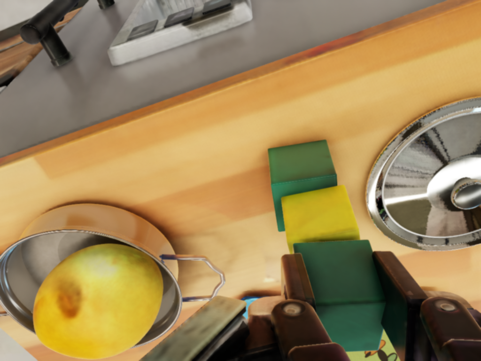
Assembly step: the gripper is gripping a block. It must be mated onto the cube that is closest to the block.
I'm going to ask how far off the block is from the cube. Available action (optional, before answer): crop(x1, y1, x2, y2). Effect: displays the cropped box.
crop(210, 140, 400, 330)
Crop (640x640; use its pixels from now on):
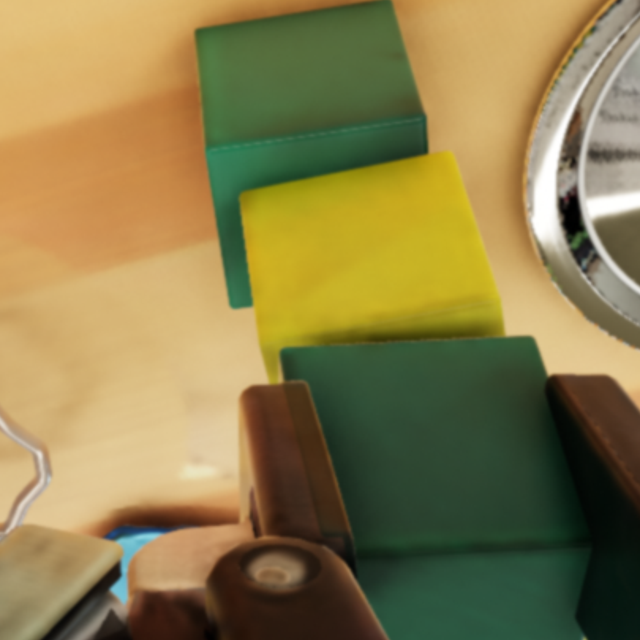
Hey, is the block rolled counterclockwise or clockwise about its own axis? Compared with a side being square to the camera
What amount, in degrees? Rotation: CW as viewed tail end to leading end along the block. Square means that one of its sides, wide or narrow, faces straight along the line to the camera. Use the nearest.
13° clockwise
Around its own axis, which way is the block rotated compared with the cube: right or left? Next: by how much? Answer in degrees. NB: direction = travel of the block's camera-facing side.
10° right
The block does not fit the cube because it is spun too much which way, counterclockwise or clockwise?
clockwise
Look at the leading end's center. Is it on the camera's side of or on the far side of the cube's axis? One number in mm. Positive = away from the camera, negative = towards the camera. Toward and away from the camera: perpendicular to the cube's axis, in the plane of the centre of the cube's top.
-2.7
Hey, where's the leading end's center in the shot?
[397, 425]
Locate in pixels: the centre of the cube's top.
[396, 410]
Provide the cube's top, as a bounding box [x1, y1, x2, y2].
[259, 298, 523, 510]
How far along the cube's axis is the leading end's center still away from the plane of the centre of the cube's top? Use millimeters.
4.7 mm
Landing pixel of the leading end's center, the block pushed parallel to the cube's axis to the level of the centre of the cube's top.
[391, 396]
